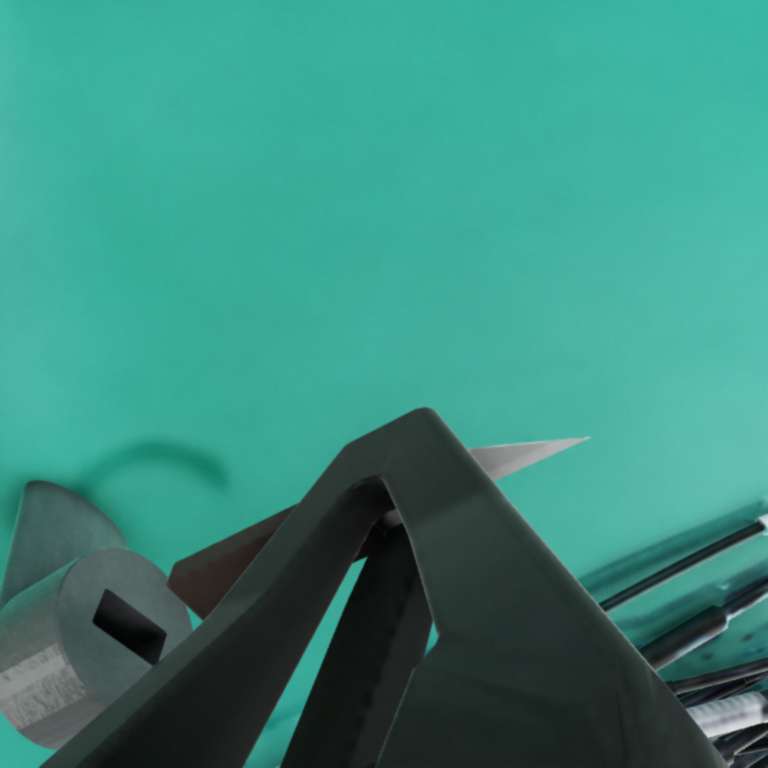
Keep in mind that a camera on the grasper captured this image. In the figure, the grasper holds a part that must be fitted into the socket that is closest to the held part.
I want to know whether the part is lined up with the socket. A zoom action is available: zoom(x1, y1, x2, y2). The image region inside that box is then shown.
zoom(30, 500, 260, 730)
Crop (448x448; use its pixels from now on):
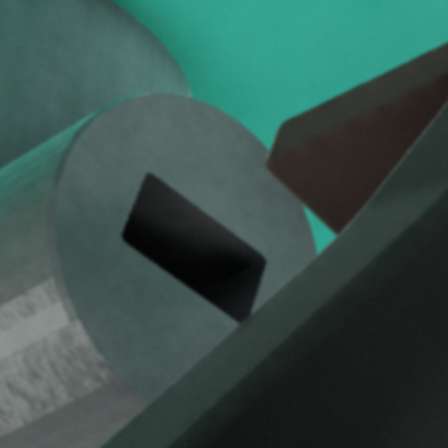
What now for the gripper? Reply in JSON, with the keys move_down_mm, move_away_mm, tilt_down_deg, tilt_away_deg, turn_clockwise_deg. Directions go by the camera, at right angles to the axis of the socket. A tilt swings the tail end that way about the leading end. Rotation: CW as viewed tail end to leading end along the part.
{"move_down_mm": 0.1, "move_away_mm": 0.3, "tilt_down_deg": -2, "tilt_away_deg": -3, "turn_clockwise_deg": -3}
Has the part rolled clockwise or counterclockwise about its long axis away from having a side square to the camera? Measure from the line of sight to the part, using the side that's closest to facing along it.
Counterclockwise
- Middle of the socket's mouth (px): (196, 249)
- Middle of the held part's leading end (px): (306, 189)
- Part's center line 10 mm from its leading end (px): (406, 143)
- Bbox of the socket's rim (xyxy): [120, 170, 267, 328]
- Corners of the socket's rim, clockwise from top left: (147, 170), (267, 258), (246, 328), (120, 238)
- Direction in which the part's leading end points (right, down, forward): [-0.83, 0.43, 0.36]
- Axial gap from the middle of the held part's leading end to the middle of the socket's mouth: 12.7 mm
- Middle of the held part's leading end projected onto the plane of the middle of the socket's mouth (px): (193, 249)
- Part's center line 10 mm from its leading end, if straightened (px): (400, 139)
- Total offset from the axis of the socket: 0.3 mm
